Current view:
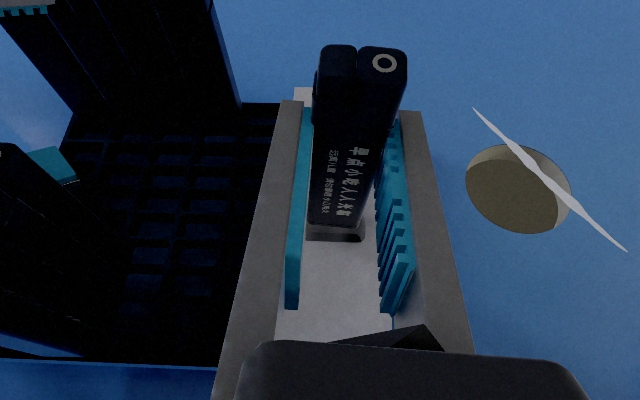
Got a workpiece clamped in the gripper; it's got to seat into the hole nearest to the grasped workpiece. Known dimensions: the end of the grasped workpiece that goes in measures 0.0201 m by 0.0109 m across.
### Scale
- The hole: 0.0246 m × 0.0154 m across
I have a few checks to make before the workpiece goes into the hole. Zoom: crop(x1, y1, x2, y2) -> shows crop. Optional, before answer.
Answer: crop(210, 60, 420, 270)
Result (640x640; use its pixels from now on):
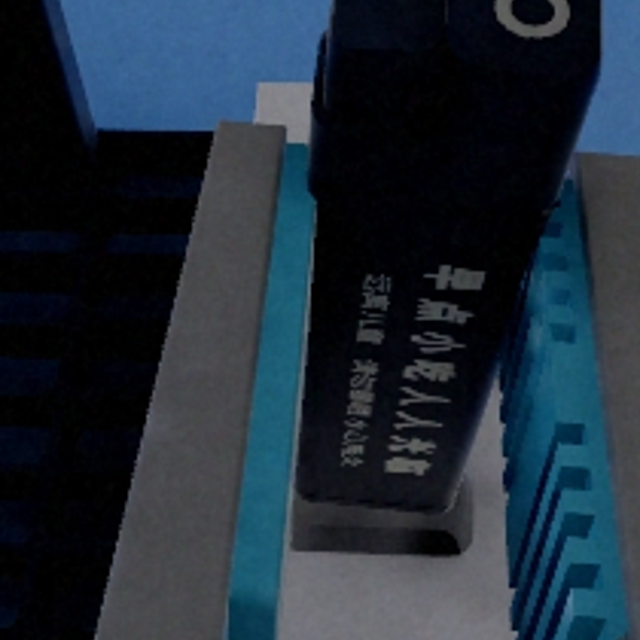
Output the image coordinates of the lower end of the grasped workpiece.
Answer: (374, 470)
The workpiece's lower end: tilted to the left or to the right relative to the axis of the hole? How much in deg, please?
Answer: left, 4°
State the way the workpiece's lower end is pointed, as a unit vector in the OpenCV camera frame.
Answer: [-0.05, 0.44, 0.89]
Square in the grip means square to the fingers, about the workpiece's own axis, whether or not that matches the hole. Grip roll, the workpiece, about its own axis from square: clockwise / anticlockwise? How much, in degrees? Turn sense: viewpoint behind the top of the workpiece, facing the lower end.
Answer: clockwise, 1°
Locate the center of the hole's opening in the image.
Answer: (375, 497)
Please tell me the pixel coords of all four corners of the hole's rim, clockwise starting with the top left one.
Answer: (281, 439), (473, 445), (473, 558), (272, 550)
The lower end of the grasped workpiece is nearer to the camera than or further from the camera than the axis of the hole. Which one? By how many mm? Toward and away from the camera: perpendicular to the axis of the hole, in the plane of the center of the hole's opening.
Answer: further, 2.1 mm
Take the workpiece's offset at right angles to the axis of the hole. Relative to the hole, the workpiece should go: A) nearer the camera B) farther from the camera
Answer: A
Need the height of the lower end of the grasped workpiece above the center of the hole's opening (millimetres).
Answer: 3.4 mm
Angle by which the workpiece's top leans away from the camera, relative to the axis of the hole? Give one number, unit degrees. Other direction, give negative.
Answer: -1
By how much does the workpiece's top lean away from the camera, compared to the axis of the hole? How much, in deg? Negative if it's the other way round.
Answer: -1
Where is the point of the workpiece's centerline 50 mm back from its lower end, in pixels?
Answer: (418, 237)
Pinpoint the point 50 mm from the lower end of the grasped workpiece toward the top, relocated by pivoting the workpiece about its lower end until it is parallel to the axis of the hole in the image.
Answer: (376, 224)
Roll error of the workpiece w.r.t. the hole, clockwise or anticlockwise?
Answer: clockwise
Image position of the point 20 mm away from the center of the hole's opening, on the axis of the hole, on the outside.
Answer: (376, 421)
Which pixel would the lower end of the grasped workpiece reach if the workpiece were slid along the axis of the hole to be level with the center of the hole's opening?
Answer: (373, 482)
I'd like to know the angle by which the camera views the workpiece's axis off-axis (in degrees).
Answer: 25°
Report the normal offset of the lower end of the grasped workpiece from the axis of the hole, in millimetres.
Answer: 2.1 mm
